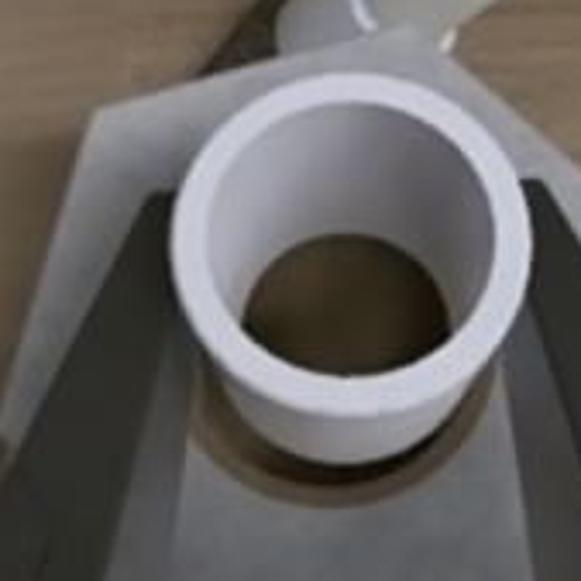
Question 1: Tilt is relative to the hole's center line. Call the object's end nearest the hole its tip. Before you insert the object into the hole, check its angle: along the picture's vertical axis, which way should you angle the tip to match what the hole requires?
Up
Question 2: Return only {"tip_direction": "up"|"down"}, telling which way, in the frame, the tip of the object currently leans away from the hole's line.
{"tip_direction": "down"}
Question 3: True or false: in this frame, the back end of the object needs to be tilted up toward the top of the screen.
False
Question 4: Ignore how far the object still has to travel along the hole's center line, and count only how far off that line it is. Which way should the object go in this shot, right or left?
It should go left.
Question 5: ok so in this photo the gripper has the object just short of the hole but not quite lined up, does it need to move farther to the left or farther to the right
farther to the left
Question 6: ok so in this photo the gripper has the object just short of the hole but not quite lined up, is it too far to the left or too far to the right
too far to the right
